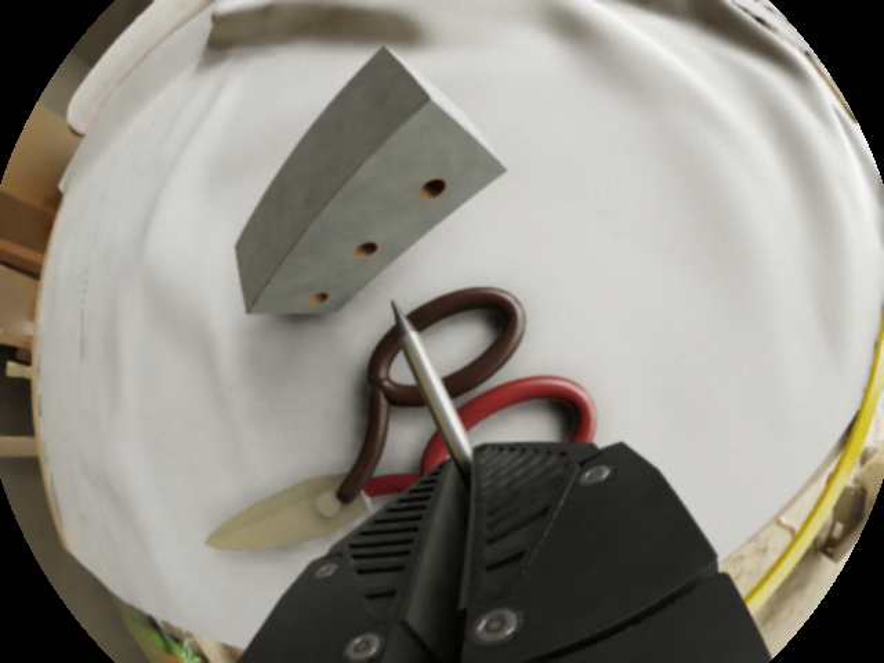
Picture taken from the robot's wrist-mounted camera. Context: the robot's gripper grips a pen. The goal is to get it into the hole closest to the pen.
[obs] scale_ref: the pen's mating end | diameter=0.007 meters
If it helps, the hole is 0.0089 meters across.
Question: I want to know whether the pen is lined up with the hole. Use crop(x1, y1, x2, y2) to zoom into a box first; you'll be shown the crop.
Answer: crop(300, 220, 470, 390)
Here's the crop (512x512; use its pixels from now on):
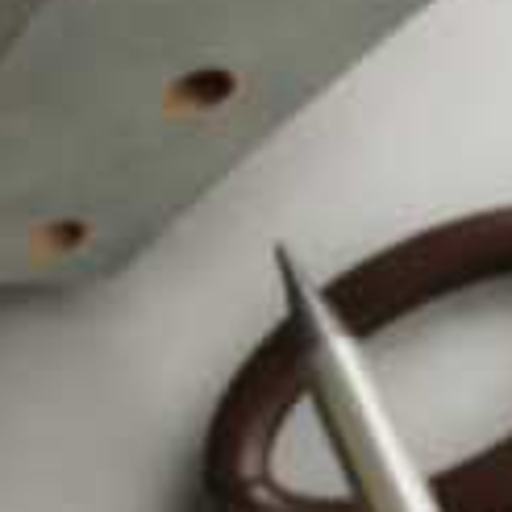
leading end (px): (278, 241)
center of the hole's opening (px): (198, 92)
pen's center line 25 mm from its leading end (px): (370, 447)
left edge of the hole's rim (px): (163, 107)
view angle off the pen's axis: 65.8 deg
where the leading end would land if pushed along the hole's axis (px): (213, 86)
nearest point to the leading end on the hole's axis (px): (262, 247)
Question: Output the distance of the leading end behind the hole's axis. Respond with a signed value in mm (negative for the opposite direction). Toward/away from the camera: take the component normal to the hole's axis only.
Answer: 0.1
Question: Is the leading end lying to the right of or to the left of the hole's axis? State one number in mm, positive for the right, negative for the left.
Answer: 1.9
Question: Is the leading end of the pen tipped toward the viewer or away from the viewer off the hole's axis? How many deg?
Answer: away, 3.0 deg
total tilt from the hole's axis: 3.0 deg
